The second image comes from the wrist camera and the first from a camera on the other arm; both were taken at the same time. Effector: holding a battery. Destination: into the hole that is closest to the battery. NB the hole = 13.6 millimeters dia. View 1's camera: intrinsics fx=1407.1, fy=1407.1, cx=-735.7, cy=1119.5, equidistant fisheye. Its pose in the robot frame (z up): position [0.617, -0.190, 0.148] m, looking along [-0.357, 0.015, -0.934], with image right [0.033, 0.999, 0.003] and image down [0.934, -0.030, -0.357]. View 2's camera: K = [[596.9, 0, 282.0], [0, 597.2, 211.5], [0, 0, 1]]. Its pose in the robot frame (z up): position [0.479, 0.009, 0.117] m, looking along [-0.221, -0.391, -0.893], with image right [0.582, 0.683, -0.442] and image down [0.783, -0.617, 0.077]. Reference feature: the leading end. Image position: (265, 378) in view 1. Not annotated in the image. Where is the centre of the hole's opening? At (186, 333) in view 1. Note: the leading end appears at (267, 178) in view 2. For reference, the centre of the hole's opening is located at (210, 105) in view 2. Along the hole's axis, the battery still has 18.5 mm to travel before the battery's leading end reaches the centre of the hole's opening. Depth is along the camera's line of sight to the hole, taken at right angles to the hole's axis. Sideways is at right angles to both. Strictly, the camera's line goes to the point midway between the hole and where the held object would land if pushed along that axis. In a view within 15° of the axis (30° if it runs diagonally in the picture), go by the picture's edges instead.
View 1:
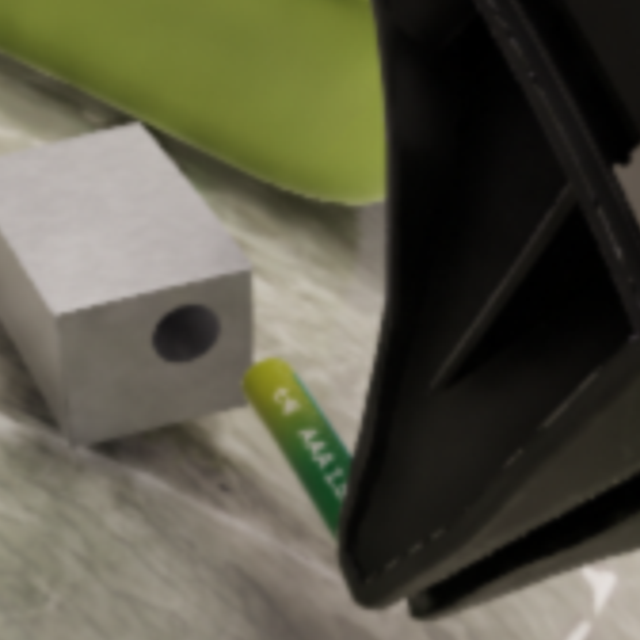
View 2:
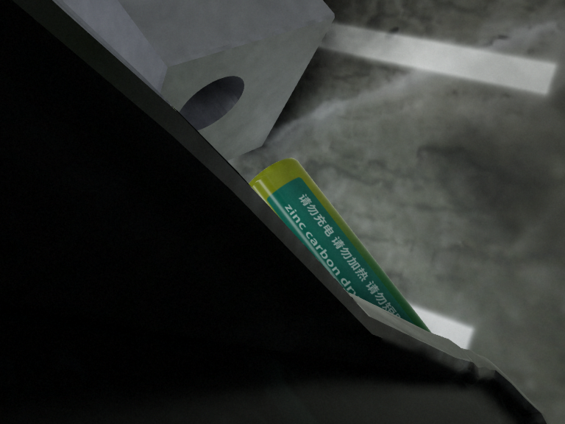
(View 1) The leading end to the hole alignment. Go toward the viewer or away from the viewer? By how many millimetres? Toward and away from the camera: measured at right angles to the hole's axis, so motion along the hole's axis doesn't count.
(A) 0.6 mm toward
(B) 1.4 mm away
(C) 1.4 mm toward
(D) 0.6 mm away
B
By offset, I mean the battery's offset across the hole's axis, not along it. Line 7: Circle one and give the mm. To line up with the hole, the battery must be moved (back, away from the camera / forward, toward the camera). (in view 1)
Back, away from the camera, 1.4 mm
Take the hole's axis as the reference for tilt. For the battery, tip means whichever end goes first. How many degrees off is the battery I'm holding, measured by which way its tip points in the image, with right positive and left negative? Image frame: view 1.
-2°
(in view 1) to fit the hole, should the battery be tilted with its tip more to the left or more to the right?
right
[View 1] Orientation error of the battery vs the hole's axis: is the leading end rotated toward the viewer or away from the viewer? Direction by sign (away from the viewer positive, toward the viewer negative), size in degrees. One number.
0
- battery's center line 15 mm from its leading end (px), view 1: (307, 441)
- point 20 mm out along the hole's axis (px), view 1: (235, 411)
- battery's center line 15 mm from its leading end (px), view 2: (328, 259)
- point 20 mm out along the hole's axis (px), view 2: (279, 197)
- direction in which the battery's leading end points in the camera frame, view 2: [-0.58, -0.77, 0.25]
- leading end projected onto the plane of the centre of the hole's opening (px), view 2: (198, 86)
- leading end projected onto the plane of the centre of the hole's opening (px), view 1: (218, 307)
